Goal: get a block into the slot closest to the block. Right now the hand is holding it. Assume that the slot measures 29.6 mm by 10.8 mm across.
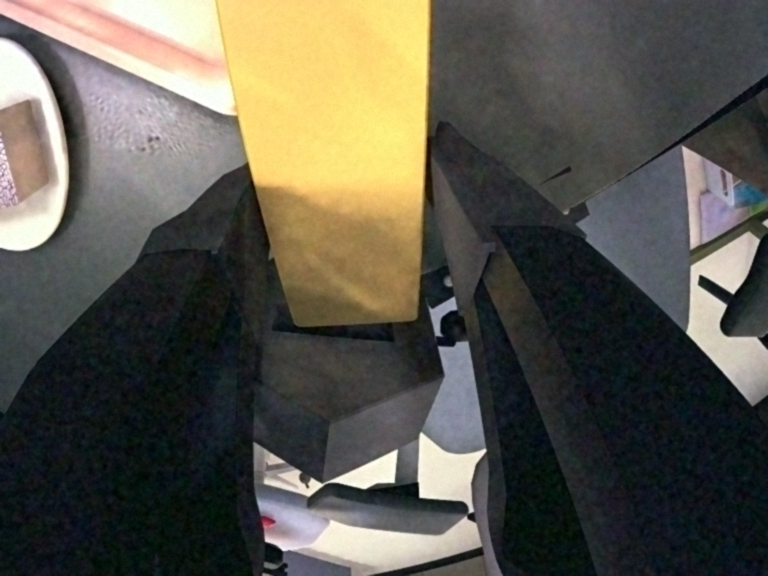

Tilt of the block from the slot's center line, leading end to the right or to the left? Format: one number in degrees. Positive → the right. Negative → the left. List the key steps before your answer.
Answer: Leading end at (355, 308)
50 mm back along its center line: (333, 106)
If it were straight, that would be at (393, 94)
The difference has a component of 55.1 px to the left
At about 5.86 px/mm, that's 55.1 / 5.86 = 9.4 mm
Its rear end leans asin(9.4 / 50) = 11° that way, so its leading end points to the right
Answer: +11
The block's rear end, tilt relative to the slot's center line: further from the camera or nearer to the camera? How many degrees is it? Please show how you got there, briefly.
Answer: If it were straight, the block would be seen about 51° from end-on
It's seen about 40° from end-on
Its rear end leans 51 - 40 = 11° nearer to the camera, so its leading end points further from the camera
Answer: 11° nearer
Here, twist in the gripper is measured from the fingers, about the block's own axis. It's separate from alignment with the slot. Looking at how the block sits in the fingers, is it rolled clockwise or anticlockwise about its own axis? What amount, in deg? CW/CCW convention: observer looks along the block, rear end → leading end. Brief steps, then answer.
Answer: Across its leading end, its midline runs from (296, 311) to (415, 305)
Square in the fingers, that would run from (296, 312) to (415, 304)
So it's rolled about 1° clockwise
Answer: 1° clockwise
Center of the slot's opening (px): (333, 321)
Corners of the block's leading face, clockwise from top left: (298, 296), (413, 289), (417, 321), (295, 328)
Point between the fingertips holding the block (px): (340, 154)
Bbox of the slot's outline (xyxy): [271, 302, 394, 341]
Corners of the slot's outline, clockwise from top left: (277, 302), (391, 313), (394, 341), (271, 330)
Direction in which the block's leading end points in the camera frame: [0.02, 0.68, 0.73]
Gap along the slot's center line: 5.0 mm
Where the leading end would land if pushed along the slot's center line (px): (353, 324)
